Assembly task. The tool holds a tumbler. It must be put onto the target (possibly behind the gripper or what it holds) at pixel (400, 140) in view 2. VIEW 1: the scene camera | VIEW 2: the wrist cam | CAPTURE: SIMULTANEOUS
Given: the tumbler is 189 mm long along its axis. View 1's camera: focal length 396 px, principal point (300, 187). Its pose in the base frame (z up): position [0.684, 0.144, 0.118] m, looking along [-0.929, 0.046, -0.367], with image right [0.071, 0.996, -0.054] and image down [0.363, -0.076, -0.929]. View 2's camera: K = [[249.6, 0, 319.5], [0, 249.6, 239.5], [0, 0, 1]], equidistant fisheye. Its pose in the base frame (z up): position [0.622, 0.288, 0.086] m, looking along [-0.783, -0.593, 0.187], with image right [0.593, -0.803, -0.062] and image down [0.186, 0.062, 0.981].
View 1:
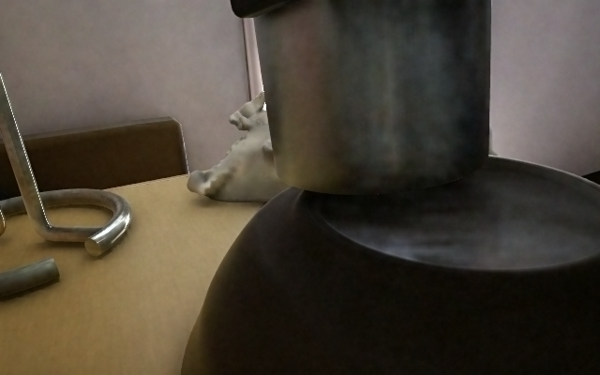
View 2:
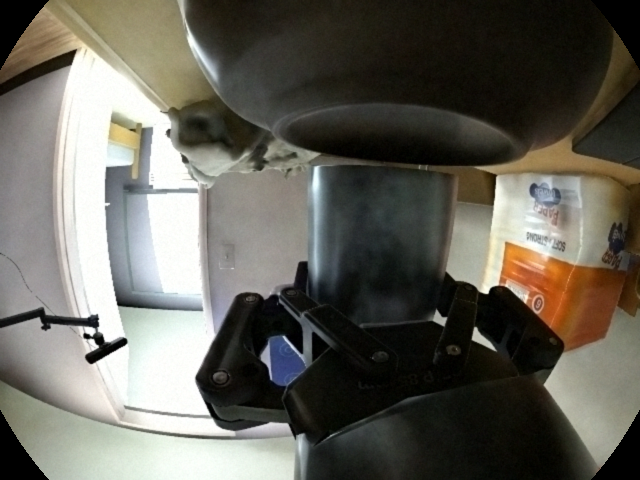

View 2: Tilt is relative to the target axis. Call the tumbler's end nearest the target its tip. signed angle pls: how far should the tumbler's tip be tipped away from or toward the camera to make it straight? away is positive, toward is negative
+5°

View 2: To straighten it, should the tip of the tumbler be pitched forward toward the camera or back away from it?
The tip should be pitched back away from the camera.

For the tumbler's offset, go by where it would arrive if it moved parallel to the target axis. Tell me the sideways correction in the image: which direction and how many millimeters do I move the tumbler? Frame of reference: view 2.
Right, 7.2 mm

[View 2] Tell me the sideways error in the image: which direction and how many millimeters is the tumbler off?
Left, 7.2 mm

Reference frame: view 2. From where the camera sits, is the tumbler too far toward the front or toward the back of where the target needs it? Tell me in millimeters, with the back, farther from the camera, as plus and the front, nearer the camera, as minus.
+30.9 mm

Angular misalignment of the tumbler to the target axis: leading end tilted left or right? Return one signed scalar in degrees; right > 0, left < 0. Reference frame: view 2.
-1

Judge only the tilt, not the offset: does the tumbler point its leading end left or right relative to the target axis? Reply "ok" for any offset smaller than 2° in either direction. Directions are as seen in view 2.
ok
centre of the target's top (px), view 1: (449, 200)
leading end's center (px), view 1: (376, 157)
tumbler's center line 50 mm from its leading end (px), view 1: (367, 22)
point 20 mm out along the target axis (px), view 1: (455, 144)
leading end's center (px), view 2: (383, 169)
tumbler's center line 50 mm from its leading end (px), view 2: (377, 258)
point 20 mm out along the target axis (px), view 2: (397, 187)
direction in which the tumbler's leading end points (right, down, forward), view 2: [0.02, -0.97, -0.26]
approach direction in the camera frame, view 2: [0.06, -0.98, -0.19]
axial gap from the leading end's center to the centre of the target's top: 9.5 mm
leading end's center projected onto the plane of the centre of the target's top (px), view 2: (384, 152)
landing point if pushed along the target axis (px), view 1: (376, 180)
